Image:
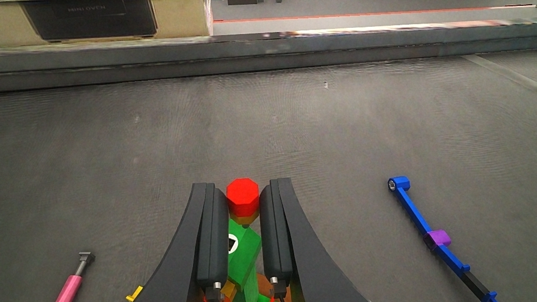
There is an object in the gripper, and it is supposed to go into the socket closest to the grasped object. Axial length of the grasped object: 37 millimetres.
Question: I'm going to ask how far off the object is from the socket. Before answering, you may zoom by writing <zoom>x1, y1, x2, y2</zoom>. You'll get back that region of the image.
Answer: <zoom>180, 160, 280, 260</zoom>
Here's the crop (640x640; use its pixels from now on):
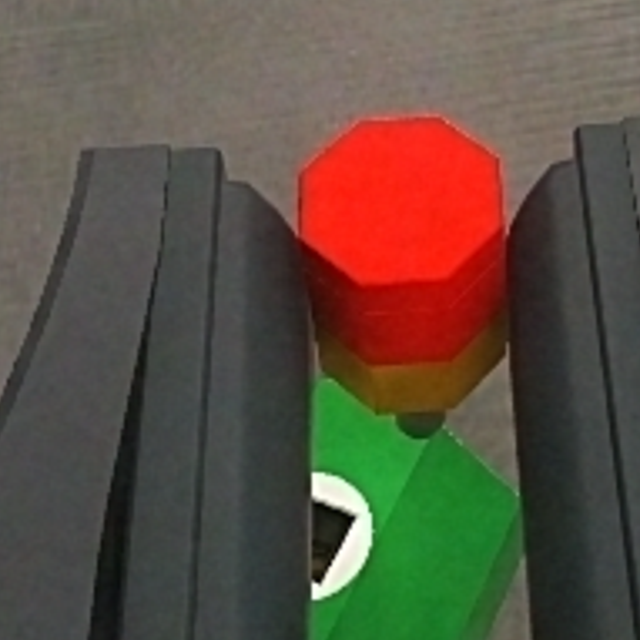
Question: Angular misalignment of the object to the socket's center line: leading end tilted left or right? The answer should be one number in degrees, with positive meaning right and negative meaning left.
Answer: -1
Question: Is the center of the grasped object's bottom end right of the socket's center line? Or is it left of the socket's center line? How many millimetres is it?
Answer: right, 13 mm
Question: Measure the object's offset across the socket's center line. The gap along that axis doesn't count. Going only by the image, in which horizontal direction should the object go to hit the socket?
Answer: Leftward
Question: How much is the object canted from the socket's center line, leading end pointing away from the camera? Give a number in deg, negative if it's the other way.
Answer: 1
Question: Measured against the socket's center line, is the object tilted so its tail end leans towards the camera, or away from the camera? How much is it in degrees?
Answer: towards, 1 deg
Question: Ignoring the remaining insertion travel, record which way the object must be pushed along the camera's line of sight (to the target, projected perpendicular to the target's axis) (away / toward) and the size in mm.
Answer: Toward, 4 mm
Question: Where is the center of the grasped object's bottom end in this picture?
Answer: [420, 423]
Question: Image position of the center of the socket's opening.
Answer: [305, 535]
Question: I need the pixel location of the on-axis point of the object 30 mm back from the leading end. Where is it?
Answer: [405, 245]
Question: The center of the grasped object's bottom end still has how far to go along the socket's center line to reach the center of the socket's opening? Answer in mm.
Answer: 10 mm
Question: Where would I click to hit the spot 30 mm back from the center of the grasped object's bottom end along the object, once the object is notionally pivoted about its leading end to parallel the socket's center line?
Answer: [399, 238]
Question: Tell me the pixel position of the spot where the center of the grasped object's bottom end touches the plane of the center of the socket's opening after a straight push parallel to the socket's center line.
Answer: [426, 472]
